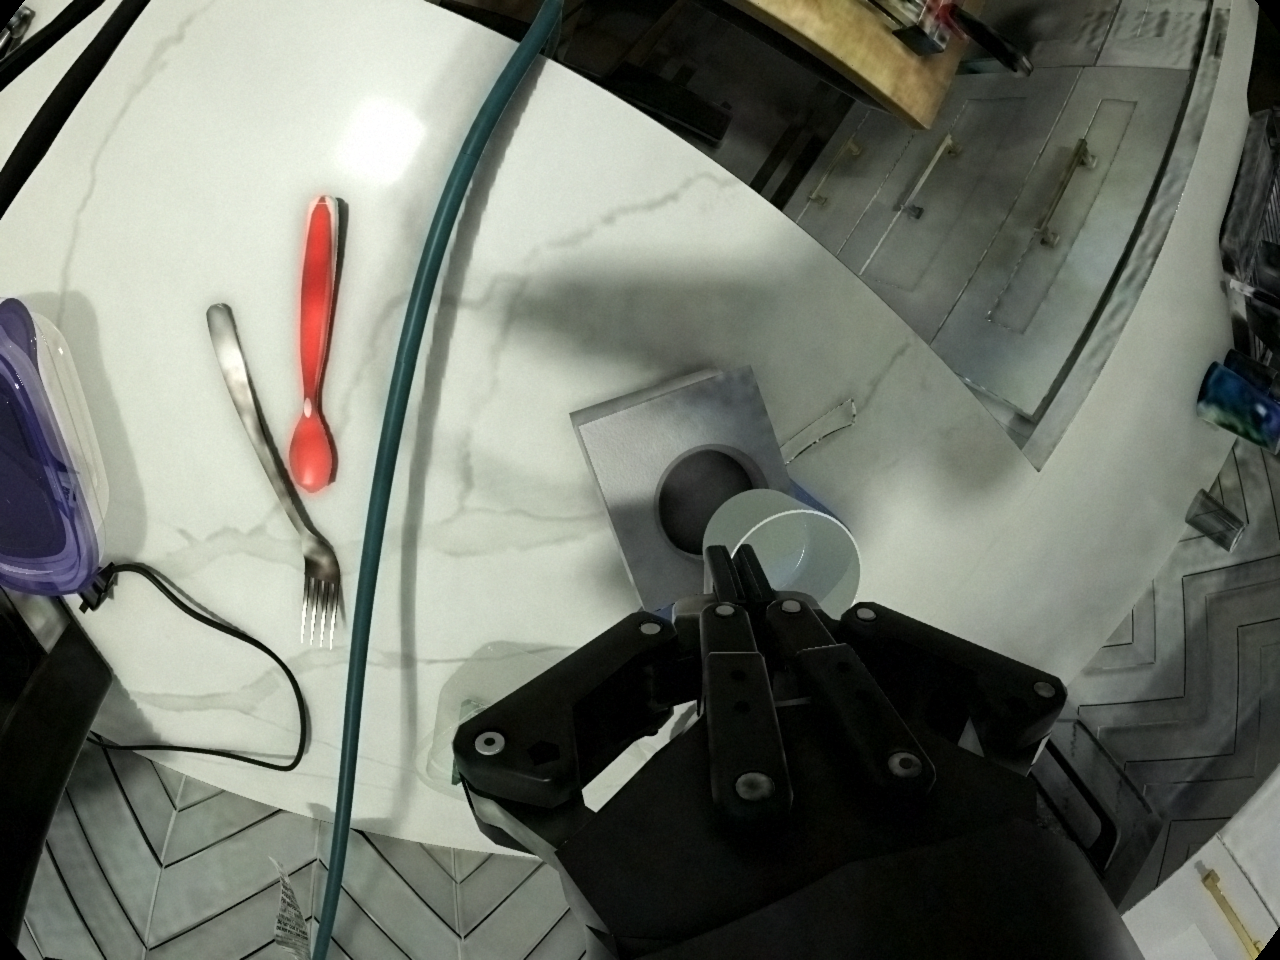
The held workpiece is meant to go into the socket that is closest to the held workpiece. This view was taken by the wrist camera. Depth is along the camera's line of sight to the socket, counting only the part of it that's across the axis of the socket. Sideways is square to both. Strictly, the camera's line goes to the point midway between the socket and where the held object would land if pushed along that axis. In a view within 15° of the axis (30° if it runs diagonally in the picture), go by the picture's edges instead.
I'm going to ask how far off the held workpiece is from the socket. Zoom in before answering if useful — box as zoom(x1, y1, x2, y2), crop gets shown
zoom(600, 370, 900, 670)
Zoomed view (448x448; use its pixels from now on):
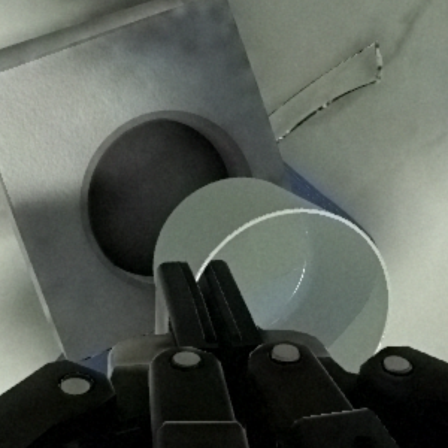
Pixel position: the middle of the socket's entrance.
(170, 202)
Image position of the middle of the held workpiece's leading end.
(234, 259)
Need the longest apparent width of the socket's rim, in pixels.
168 px
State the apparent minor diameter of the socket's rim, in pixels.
159 px
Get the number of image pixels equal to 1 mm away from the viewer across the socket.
3.4
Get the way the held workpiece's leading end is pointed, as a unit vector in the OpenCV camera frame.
[-0.05, -0.15, 0.99]
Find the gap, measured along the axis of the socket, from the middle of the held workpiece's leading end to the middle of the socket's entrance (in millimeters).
14.1 mm
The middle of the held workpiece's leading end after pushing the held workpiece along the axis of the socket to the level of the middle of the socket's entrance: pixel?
(217, 251)
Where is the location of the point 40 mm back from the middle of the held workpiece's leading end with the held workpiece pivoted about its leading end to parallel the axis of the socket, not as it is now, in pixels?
(298, 286)
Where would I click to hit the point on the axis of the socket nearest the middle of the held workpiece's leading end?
(185, 206)
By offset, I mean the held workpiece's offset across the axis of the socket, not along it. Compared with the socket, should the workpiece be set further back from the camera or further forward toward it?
Further forward
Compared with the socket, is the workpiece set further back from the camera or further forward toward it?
Further back
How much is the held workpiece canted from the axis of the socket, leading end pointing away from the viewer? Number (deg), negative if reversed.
3
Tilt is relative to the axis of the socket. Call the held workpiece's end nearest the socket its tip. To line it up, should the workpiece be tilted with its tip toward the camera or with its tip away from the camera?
Tilt it 3° with its tip toward the camera.
